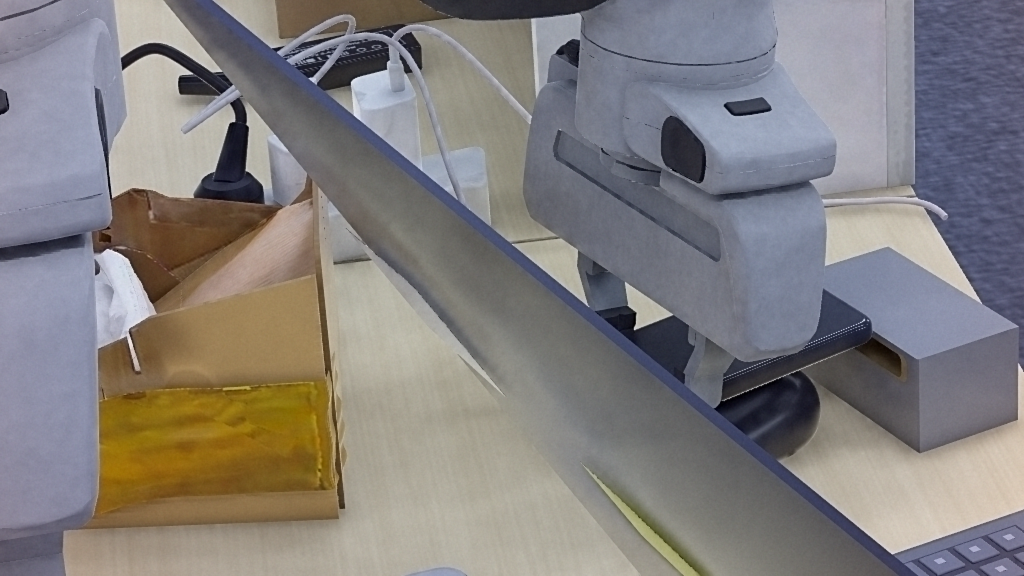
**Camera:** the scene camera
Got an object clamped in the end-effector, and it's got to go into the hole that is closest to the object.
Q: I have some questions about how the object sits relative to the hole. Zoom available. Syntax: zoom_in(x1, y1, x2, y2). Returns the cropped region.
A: zoom_in(630, 110, 980, 460)
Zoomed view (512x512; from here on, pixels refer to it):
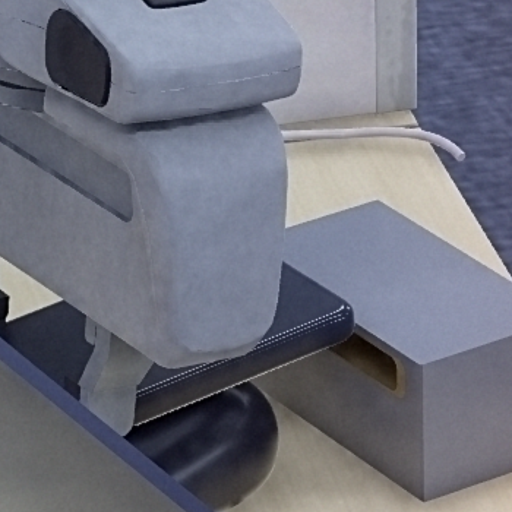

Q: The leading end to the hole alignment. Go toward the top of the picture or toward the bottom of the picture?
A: Down

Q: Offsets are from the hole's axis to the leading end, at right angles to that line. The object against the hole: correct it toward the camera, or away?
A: toward the camera

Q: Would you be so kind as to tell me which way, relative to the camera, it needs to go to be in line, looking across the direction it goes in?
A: Toward the camera

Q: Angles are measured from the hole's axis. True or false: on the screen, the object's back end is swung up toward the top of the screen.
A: False

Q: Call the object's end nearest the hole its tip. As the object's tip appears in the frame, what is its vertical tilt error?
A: Tip tilted up

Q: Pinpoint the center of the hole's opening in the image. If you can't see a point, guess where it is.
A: (332, 334)

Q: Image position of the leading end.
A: (301, 280)

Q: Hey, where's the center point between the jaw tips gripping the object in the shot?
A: (32, 388)

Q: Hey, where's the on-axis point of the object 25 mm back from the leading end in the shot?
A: (238, 305)

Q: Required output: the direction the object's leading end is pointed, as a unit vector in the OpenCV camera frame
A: [0.86, -0.33, 0.40]

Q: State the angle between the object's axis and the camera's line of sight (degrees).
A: 61

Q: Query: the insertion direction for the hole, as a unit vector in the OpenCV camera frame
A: [0.88, -0.26, 0.40]

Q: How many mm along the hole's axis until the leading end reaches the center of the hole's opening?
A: 2.8 mm

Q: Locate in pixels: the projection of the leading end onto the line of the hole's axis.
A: (325, 336)

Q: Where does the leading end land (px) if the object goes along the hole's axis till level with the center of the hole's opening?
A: (308, 278)
